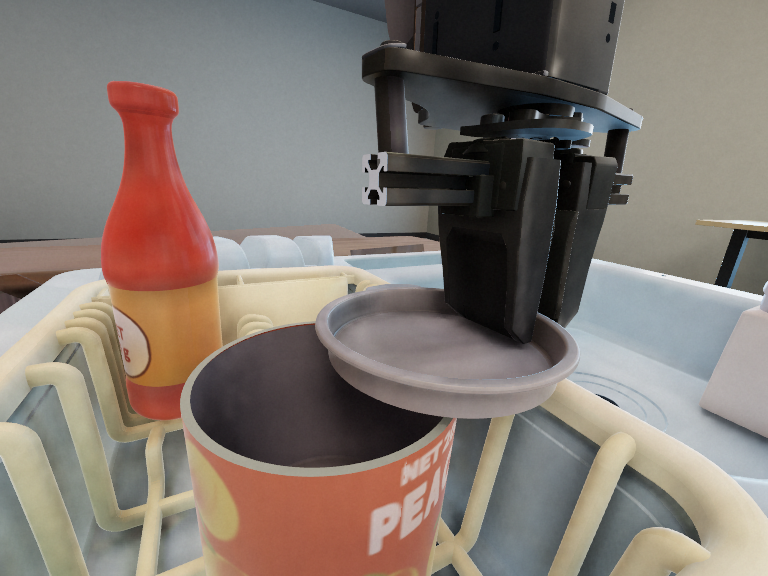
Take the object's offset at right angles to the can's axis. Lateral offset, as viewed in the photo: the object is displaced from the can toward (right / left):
Right

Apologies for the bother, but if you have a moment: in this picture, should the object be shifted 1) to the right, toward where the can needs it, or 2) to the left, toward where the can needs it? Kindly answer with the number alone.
2

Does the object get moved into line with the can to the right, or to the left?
left

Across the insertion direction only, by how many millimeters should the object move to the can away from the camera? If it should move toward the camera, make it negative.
-11 mm

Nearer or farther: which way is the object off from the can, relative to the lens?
Farther

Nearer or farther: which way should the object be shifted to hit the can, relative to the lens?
Nearer

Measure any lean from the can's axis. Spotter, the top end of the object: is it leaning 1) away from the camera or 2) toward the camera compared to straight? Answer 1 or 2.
1

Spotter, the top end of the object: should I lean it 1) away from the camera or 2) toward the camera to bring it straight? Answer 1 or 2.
2
